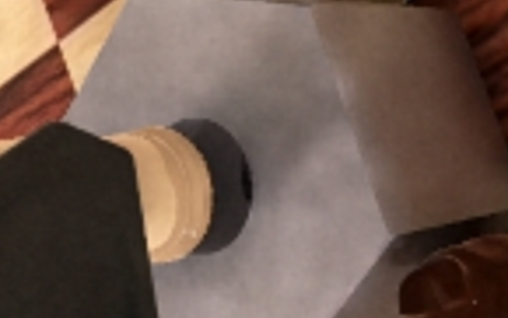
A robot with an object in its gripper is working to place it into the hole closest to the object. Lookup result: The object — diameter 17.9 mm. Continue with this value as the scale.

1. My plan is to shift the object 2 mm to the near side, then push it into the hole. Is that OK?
Yes. It's already straight, so go ahead.
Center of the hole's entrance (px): [196, 186]
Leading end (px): [163, 193]
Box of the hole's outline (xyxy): [145, 117, 252, 254]
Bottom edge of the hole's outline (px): [206, 254]
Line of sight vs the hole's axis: 40 degrees
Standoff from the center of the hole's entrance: 5 mm
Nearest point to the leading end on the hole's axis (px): [172, 189]
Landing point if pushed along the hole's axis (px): [187, 190]
